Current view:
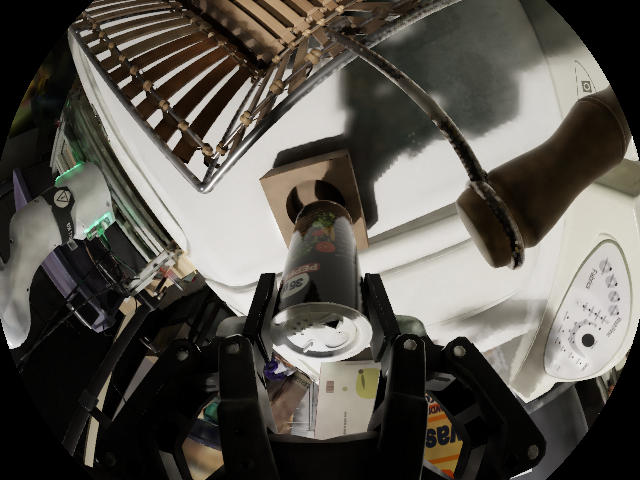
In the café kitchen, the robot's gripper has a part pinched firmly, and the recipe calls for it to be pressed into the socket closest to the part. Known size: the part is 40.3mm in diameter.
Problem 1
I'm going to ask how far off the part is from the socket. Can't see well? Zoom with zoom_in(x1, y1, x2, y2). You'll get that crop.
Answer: zoom_in(220, 120, 450, 350)
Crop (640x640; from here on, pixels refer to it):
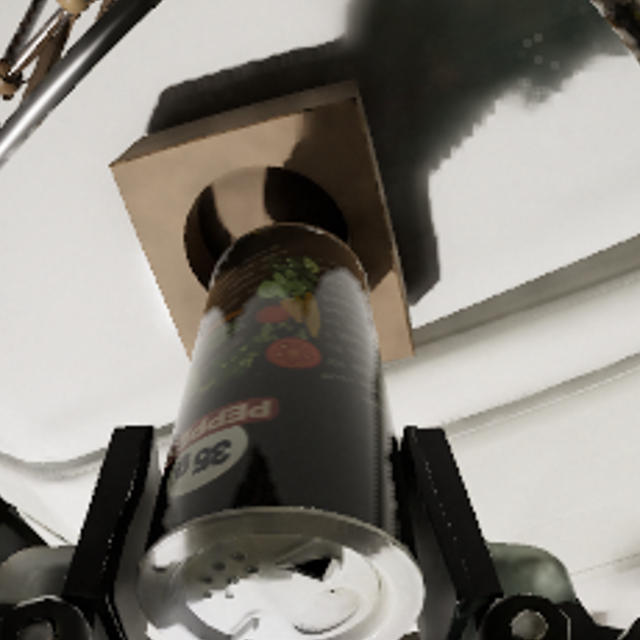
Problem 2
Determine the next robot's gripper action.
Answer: Swing the part's rear end 4° left and 3° farther from the camera, pivoting on its leading end. Move the part 9.0 mm left and 6.6 mm closer to the camera. Then push it straight in.
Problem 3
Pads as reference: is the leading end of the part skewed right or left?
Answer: right
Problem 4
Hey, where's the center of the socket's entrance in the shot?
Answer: [265, 245]
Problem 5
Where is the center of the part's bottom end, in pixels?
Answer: [288, 296]
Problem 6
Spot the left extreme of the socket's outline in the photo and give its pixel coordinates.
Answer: [184, 226]
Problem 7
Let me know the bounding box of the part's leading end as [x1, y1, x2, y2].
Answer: [209, 222, 368, 362]
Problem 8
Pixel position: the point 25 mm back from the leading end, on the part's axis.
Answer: [287, 348]
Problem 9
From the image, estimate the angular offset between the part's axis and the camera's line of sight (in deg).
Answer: 28
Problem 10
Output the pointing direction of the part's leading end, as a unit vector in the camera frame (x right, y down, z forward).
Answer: [0.03, -0.51, 0.86]
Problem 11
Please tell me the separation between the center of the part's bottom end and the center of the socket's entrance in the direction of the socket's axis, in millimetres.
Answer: 11.7
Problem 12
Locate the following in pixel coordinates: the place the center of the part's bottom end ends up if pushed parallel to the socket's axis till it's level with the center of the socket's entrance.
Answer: [293, 275]
